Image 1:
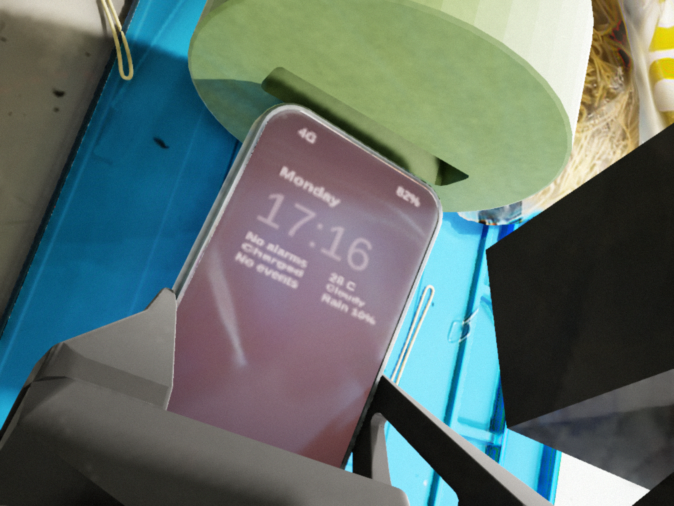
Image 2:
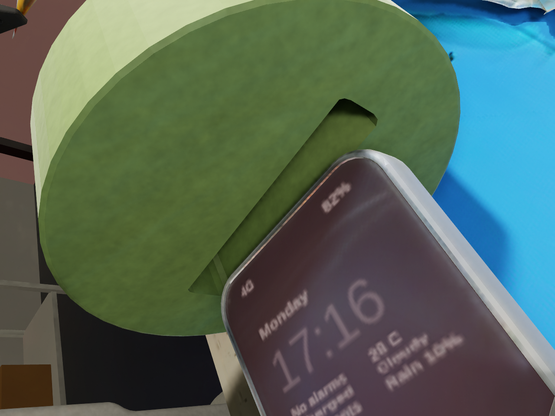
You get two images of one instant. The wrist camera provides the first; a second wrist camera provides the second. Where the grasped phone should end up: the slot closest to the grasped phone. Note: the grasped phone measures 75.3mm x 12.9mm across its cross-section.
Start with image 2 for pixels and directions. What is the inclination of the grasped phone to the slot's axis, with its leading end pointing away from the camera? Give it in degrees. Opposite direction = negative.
-8
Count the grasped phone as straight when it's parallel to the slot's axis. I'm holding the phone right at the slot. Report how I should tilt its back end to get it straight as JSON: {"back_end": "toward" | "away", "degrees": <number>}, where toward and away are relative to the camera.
{"back_end": "toward", "degrees": 8}
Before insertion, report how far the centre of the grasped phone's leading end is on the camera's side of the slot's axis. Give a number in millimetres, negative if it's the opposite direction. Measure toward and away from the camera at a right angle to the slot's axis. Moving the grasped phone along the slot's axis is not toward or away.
-2
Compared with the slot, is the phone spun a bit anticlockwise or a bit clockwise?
anticlockwise
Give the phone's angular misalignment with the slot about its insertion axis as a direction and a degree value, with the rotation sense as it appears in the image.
anticlockwise 2 deg
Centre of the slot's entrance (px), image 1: (369, 134)
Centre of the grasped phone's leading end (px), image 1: (364, 149)
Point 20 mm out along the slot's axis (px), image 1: (354, 185)
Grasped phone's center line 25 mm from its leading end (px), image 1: (336, 212)
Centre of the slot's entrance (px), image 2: (277, 211)
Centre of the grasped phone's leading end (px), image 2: (289, 223)
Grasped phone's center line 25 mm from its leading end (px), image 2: (328, 292)
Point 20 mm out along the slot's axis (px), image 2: (304, 260)
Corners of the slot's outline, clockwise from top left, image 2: (342, 95), (382, 119), (229, 296), (185, 292)
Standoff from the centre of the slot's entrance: 5 mm
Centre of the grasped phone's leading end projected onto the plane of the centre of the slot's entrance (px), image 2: (283, 211)
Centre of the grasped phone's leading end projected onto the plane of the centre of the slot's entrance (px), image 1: (367, 136)
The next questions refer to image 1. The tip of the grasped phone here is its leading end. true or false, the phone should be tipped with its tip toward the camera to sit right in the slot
false
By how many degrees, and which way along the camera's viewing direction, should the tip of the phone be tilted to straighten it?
4° away from the camera
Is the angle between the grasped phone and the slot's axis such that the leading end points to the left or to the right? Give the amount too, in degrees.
Right, 7 degrees
